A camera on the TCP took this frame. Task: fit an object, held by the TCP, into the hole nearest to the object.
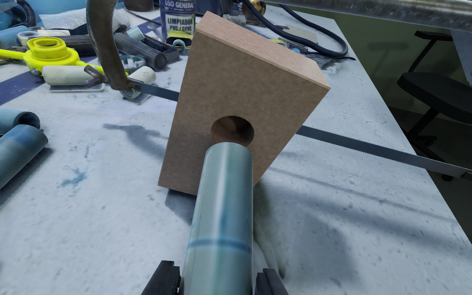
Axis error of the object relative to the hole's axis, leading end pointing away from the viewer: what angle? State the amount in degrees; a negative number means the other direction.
-5
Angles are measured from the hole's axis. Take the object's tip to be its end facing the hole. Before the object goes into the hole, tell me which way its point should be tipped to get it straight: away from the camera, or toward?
Away
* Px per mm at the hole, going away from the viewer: 1.3
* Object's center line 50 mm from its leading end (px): (218, 268)
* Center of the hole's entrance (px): (232, 133)
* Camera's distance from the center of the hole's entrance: 12.2 cm
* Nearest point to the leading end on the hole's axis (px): (230, 158)
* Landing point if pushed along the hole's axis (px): (231, 133)
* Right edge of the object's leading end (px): (252, 160)
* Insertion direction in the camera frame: [0.05, -0.68, 0.73]
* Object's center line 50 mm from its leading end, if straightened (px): (218, 264)
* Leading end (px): (229, 157)
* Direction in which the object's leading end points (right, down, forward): [0.06, -0.75, 0.66]
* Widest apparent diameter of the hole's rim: 44 px
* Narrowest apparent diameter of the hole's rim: 34 px
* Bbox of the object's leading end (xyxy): [205, 141, 252, 171]
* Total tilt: 5°
